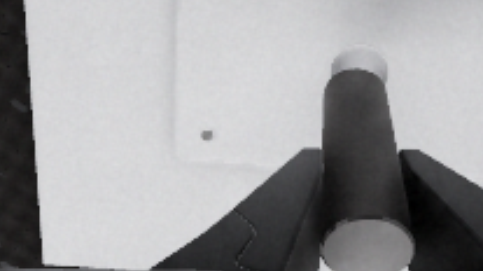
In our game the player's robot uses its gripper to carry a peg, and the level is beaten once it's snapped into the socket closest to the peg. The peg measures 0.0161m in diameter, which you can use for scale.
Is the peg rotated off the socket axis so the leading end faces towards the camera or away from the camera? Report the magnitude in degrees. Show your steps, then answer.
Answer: Leading end at (354, 95)
30 mm back along its center line: (361, 175)
If it were straight, that would be at (365, 144)
The difference has a component of 30.9 px away from the camera
At about 4.61 px/mm, that's 30.9 / 4.61 = 6.7 mm
Its back end leans asin(6.7 / 30) = 13° that way, so its leading end points towards the camera
Final answer: towards, 13°
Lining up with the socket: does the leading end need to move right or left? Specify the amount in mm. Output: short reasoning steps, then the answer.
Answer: Leading end at (354, 95), socket at (359, 73)
Gap along the axis ≈ 24.5 mm
Pushed straight in, it lands at (349, 68)
Its miss has a component of 9.1 px left
Scale that way ≈ 3.34 px/mm
Offset = 9.1 / 3.34 = 2.7 mm
Final answer: right, 2.7 mm
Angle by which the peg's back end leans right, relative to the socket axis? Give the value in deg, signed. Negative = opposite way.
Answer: -4
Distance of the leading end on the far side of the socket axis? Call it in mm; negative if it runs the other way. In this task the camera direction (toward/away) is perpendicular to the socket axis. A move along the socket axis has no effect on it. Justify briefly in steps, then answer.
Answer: Leading end at (354, 95), socket at (359, 73)
Gap along the axis ≈ 24.5 mm
Pushed straight in, it lands at (349, 68)
Its miss has a component of 6.7 px towards the camera
Scale that way ≈ 3.2 px/mm
Offset = 6.7 / 3.2 = 2.1 mm
Final answer: -2.1
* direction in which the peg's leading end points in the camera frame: [0.02, -0.48, 0.88]
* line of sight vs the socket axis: 17°
